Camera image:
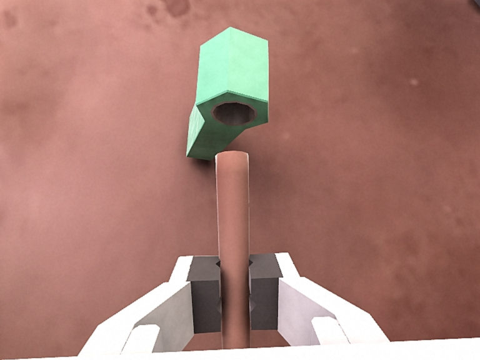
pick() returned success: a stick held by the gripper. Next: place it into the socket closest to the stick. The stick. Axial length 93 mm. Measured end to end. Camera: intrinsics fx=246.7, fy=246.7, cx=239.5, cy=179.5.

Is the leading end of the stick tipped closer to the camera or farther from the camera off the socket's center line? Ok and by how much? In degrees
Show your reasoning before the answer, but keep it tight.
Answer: Leading end at (231, 155)
50 mm back along its center line: (236, 306)
If it were straight, that would be at (225, 309)
The difference has a component of 2.9 px farther from the camera
At about 0.82 px/mm, that's 2.9 / 0.82 = 3.5 mm
Its tail end leans asin(3.5 / 50) = 4° that way, so its leading end points closer to the camera
Answer: 4° closer

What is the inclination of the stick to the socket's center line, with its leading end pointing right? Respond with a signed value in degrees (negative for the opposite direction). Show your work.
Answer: Leading end at (231, 155)
50 mm back along its center line: (236, 306)
If it were straight, that would be at (225, 309)
The difference has a component of 10.9 px right
At about 3.18 px/mm, that's 10.9 / 3.18 = 3.4 mm
Its tail end leans asin(3.4 / 50) = 4° that way, so its leading end points left
Answer: -4

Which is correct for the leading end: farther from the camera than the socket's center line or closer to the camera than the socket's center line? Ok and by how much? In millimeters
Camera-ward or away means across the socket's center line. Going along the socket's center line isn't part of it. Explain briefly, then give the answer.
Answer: Leading end at (231, 155), socket at (234, 114)
Gap along the axis ≈ 20.4 mm
Pushed straight in, it lands at (234, 104)
Its miss has a component of 9.9 px closer to the camera
Scale that way ≈ 1.33 px/mm
Offset = 9.9 / 1.33 = 7.4 mm
Answer: 7.4 mm closer

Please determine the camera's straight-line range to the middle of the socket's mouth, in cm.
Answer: 10.4 cm

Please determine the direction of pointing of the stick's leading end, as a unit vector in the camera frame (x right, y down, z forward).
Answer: [-0.03, -0.98, 0.17]

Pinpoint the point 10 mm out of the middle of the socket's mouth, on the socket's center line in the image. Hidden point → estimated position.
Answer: (233, 137)

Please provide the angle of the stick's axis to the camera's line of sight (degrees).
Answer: 74
